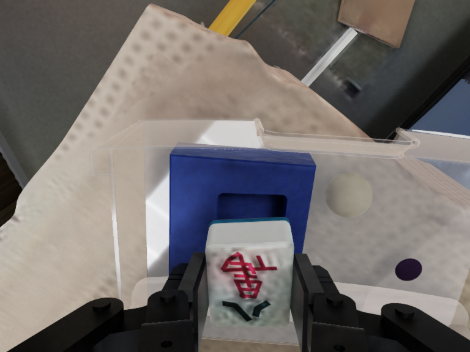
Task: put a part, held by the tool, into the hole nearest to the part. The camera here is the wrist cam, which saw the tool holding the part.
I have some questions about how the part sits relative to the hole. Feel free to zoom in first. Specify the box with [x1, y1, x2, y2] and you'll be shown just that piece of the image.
[140, 140, 330, 330]
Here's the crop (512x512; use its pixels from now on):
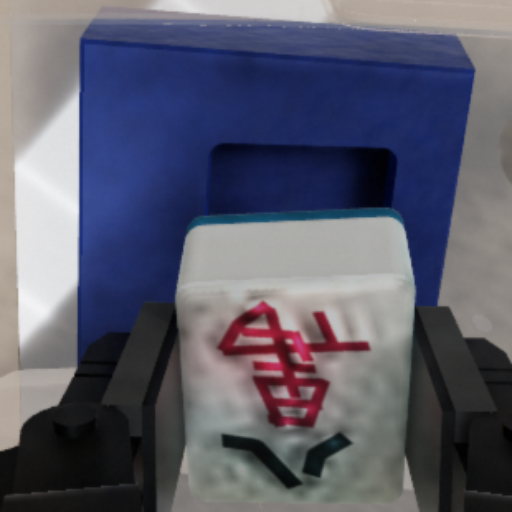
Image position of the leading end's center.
(294, 317)
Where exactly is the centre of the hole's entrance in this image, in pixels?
(293, 250)
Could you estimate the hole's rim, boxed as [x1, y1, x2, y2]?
[197, 135, 399, 356]
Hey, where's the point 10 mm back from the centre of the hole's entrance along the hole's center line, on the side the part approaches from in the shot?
(294, 277)
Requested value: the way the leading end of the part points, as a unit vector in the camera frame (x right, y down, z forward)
[0.03, -0.45, 0.89]
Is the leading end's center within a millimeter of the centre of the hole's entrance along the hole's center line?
No
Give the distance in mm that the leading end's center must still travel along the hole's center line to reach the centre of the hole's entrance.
26.2 mm
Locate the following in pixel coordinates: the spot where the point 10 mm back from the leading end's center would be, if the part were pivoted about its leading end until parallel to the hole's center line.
(295, 353)
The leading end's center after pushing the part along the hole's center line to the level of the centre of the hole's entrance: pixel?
(294, 240)
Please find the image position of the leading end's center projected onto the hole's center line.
(294, 328)
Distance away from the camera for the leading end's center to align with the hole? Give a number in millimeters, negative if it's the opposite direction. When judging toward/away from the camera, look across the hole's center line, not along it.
2.2
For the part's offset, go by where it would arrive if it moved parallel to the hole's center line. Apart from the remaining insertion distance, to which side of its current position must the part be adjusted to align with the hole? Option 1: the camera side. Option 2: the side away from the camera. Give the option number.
2
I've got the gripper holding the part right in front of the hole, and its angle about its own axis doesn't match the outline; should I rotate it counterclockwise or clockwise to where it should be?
Rotate it 5° clockwise.
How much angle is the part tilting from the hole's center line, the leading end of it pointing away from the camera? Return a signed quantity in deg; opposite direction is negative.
-6
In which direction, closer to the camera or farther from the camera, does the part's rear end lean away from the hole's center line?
Farther
